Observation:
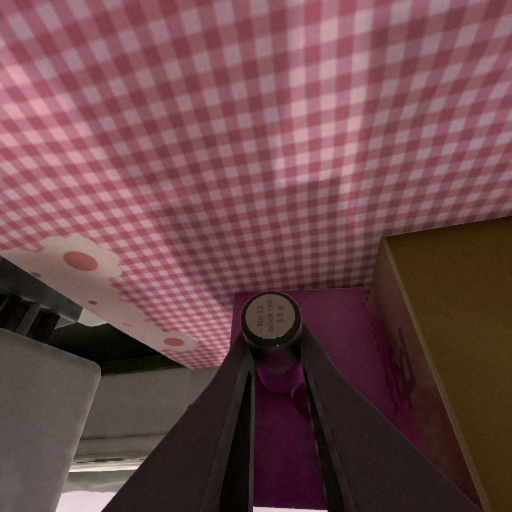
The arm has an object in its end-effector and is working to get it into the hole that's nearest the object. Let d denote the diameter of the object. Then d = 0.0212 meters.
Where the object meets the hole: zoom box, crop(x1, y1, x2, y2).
crop(190, 250, 390, 450)
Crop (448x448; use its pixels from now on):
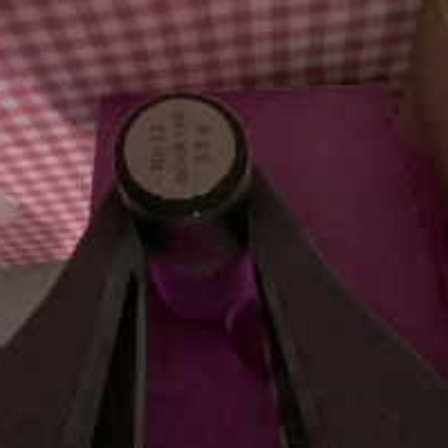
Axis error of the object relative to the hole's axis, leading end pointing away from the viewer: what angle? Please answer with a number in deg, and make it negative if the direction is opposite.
-1
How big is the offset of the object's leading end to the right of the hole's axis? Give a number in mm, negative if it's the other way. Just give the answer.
-18.6
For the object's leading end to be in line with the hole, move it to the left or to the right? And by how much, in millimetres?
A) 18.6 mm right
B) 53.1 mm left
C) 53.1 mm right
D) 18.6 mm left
A
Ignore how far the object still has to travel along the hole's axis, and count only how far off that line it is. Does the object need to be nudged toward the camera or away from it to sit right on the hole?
Toward it
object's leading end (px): [202, 267]
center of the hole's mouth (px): [289, 318]
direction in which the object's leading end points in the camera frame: [0.13, 0.66, 0.74]
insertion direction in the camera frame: [0.12, 0.64, 0.76]
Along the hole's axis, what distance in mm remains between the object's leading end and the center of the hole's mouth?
Unclear when looking along the axis: about 0 to 7 mm. A side view would help.
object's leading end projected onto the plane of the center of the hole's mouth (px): [202, 270]
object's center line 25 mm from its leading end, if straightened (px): [195, 224]
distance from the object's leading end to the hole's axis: 20.2 mm
